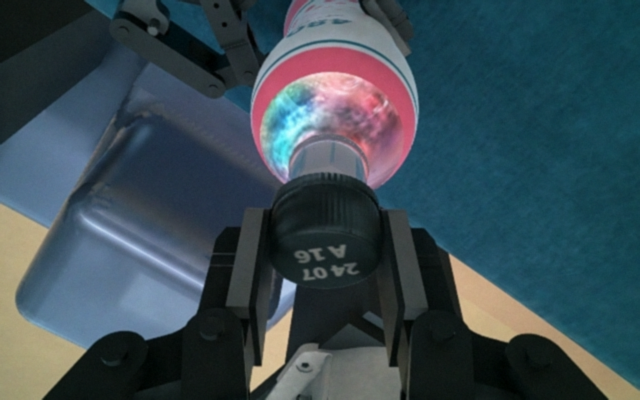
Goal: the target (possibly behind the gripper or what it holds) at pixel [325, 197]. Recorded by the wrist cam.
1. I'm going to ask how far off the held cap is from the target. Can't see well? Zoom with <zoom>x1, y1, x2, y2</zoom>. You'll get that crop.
<zoom>200, 90, 420, 310</zoom>
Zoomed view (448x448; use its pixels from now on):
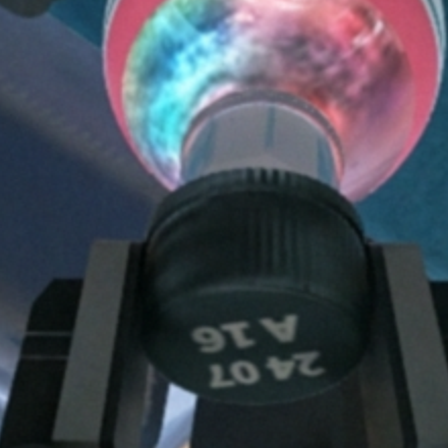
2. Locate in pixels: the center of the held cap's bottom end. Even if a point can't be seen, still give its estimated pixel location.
(254, 240)
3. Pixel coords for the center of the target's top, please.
(256, 218)
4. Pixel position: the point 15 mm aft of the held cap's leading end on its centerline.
(255, 328)
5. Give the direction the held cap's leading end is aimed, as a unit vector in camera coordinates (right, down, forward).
[0.00, -0.78, 0.63]
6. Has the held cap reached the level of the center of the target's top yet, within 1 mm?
No
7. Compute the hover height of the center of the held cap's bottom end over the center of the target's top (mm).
10.5 mm
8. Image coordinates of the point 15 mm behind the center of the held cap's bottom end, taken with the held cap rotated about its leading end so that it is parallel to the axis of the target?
(248, 305)
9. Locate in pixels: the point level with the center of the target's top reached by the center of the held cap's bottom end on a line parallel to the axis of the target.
(258, 200)
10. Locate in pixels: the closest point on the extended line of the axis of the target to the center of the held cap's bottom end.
(252, 259)
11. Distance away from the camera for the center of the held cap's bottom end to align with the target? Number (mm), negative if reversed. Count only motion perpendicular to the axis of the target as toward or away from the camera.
3.4
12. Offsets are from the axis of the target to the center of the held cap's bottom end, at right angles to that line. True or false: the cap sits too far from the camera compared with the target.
False
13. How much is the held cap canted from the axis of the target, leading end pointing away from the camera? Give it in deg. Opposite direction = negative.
-17
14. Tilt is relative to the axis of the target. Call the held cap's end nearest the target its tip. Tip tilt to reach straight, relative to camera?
17° away from the camera.
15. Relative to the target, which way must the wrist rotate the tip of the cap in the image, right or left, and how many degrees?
Right, 5 degrees
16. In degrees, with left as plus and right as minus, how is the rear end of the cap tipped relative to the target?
-5°
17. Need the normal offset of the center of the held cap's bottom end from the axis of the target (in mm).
3.4 mm
